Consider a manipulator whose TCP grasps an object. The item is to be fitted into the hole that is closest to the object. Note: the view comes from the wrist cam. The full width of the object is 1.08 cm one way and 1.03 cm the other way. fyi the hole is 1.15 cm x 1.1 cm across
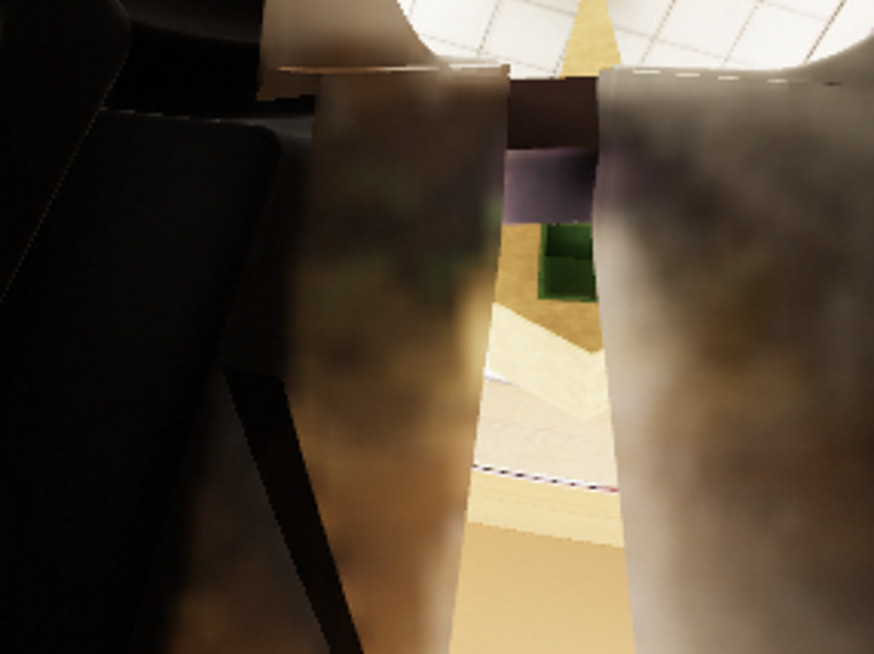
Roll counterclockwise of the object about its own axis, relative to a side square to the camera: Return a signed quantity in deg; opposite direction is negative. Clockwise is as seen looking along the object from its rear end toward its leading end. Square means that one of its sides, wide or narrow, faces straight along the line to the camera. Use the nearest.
9.0

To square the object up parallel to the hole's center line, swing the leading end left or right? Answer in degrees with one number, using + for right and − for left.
0.4

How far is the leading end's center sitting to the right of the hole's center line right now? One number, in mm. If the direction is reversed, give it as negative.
-6

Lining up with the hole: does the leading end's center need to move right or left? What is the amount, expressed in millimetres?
Right, 6 mm

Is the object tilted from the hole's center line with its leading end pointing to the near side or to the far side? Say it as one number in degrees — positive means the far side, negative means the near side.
-1.2

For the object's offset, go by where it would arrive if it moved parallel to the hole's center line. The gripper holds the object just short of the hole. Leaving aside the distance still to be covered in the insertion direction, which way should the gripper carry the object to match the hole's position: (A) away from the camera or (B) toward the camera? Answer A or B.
A

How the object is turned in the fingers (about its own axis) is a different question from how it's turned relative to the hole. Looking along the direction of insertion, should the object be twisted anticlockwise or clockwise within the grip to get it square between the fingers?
clockwise

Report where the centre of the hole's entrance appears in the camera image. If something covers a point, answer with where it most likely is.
[593, 261]

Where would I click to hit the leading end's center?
[545, 187]

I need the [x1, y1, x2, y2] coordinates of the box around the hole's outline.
[543, 223, 642, 300]

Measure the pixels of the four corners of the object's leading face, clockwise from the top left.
[490, 153], [589, 151], [602, 222], [496, 225]

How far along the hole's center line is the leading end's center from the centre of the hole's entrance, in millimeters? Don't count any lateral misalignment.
17 mm

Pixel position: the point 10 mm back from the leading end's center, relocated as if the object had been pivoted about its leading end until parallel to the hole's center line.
[549, 121]

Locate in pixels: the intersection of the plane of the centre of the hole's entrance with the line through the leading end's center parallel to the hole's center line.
[537, 281]
